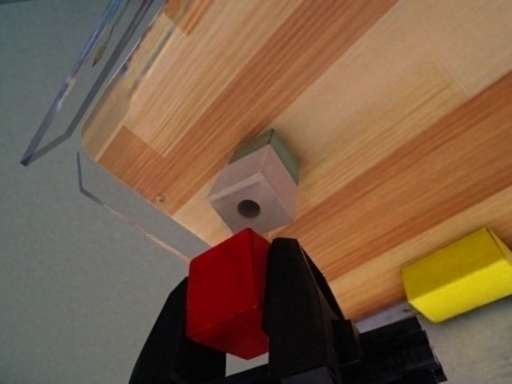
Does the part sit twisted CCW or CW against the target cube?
It sits twisted 5° CCW.
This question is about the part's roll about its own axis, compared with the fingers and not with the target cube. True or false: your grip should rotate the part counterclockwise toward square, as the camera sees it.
False
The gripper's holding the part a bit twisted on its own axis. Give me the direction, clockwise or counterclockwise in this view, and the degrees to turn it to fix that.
Clockwise, 6°
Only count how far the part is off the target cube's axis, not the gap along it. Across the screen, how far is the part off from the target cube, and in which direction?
3 mm to the right
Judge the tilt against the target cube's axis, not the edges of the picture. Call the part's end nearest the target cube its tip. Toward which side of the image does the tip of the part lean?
Left
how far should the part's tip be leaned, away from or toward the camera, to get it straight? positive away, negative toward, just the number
+7°
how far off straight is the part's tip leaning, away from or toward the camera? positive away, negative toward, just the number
-7°
